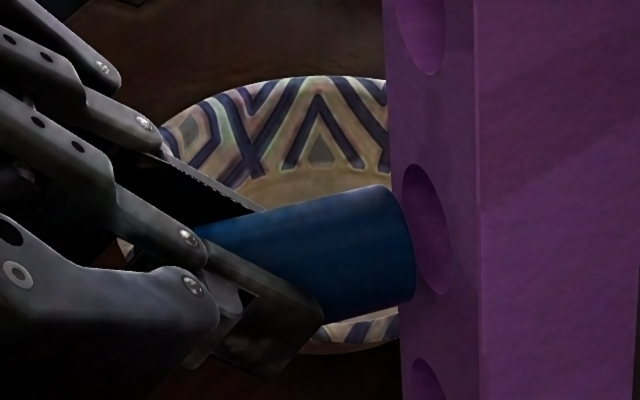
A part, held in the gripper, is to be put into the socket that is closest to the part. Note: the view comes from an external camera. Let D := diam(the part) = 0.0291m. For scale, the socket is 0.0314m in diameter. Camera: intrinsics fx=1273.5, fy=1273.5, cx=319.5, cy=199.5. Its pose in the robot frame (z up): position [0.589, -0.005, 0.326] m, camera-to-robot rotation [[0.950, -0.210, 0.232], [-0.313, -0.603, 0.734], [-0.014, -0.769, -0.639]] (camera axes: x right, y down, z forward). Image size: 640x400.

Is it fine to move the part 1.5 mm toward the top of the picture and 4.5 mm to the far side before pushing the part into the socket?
Not yet. That move goes the wrong way. Shift the part 1.5 mm toward the top of the picture and 4.5 mm to the near side. Then push it straight in.

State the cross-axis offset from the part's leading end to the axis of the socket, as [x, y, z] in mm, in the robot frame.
[0.0, -2.2, 4.2]

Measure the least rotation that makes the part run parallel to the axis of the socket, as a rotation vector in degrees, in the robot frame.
[0, 1, -1]

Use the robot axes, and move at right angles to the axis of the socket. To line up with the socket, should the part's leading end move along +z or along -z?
+z

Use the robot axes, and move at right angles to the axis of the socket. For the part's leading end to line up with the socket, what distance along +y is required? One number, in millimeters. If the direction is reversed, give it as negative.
-2.2

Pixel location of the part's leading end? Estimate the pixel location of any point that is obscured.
(395, 243)

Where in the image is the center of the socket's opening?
(426, 229)

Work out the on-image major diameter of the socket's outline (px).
134

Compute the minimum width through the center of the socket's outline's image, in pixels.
41

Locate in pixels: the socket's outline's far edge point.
(407, 233)

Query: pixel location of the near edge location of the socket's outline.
(447, 224)

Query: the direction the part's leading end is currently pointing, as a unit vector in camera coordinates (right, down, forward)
[0.95, -0.22, 0.23]

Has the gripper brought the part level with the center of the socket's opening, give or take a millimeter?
no

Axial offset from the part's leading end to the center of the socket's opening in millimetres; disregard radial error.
6.8 mm

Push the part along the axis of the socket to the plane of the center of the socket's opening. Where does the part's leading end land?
(422, 236)
